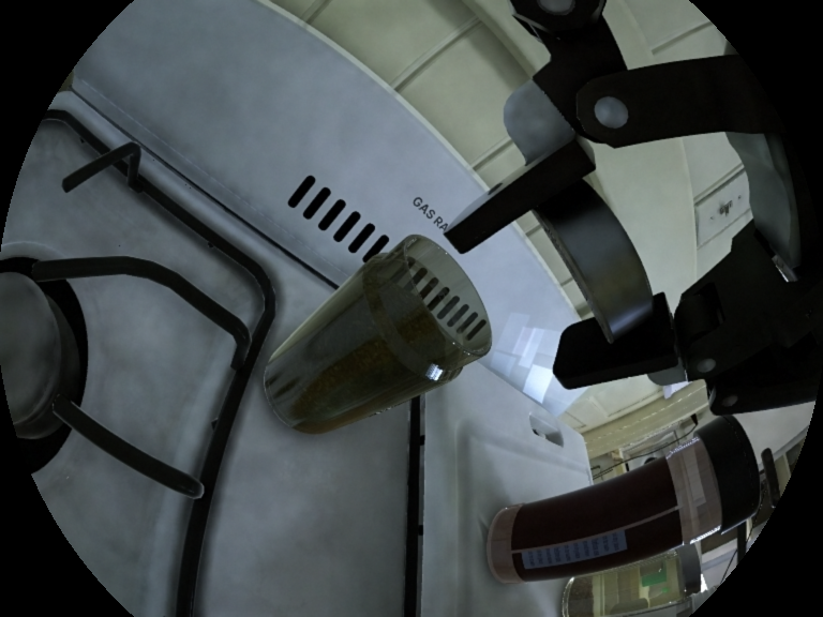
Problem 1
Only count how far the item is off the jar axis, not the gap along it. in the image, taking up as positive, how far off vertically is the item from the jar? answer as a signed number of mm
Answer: -11.4 mm

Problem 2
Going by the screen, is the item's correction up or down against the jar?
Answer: The correction is up on the screen.

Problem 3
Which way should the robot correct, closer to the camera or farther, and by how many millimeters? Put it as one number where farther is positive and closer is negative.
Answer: -3.9 mm

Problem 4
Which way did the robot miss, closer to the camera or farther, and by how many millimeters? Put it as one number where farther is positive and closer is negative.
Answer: +3.9 mm
